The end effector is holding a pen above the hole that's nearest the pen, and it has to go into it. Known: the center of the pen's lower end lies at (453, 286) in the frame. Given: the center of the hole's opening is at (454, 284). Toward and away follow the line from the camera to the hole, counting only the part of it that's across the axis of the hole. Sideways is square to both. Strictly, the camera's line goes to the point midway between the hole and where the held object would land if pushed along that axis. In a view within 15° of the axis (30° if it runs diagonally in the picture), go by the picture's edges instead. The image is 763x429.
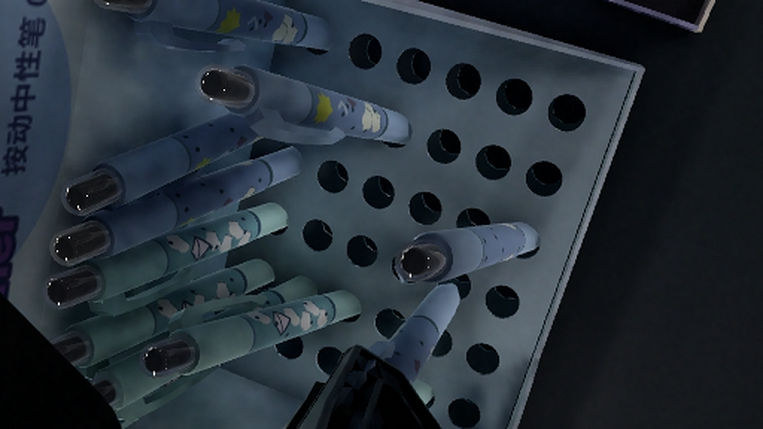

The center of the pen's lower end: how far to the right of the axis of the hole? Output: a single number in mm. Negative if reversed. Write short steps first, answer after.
Leading end at (453, 286), hole at (454, 284)
Gap along the axis ≈ 3.1 mm
Pushed straight in, it lands at (455, 284)
Its miss has a component of 0.5 px to the right
Scale that way ≈ 2.96 px/mm
Offset = 0.5 / 2.96 = 0.2 mm
=> +0.2
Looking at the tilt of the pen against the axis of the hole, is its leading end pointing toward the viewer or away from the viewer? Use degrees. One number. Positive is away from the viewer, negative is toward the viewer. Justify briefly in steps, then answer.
Leading end at (453, 286)
50 mm back along its center line: (420, 332)
If it were straight, that would be at (418, 343)
The difference has a component of 9.8 px toward the viewer
At about 3.25 px/mm, that's 9.8 / 3.25 = 3.0 mm
Its rear end leans asin(3.0 / 50) = 3° that way, so its leading end points away from the viewer
=> +3
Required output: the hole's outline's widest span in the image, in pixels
35 px
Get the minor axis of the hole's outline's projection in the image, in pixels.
32 px
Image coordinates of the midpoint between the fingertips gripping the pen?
(350, 387)
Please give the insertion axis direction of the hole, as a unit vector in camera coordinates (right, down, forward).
[0.28, -0.23, 0.93]
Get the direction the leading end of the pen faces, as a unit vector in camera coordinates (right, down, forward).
[0.27, -0.17, 0.95]
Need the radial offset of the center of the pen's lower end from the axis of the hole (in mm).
0.4 mm
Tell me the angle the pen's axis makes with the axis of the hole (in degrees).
4 degrees
